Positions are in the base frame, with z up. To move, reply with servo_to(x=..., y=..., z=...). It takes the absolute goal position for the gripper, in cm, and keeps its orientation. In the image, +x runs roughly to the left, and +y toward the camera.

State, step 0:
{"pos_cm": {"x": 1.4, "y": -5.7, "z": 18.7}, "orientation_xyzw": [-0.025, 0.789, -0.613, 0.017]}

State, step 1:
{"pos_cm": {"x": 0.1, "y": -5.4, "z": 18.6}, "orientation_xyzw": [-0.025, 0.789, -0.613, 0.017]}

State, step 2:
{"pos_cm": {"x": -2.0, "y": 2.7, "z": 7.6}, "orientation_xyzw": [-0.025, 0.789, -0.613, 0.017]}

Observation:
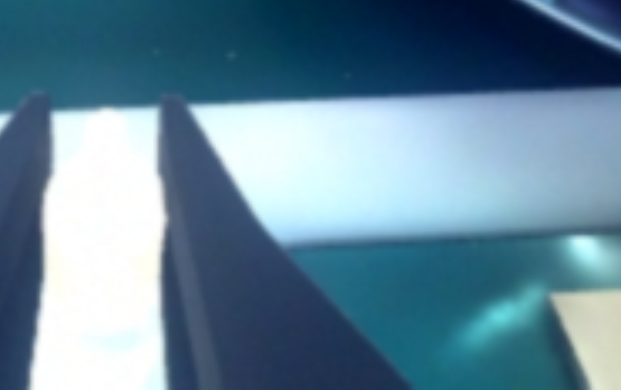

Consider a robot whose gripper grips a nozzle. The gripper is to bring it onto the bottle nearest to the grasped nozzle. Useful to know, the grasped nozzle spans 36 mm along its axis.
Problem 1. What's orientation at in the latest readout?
[-0.025, 0.789, -0.613, 0.017]

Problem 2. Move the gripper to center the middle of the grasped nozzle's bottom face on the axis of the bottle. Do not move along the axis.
servo_to(x=-2.2, y=2.9, z=7.6)

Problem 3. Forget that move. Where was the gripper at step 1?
{"x": 0.1, "y": -5.4, "z": 18.6}
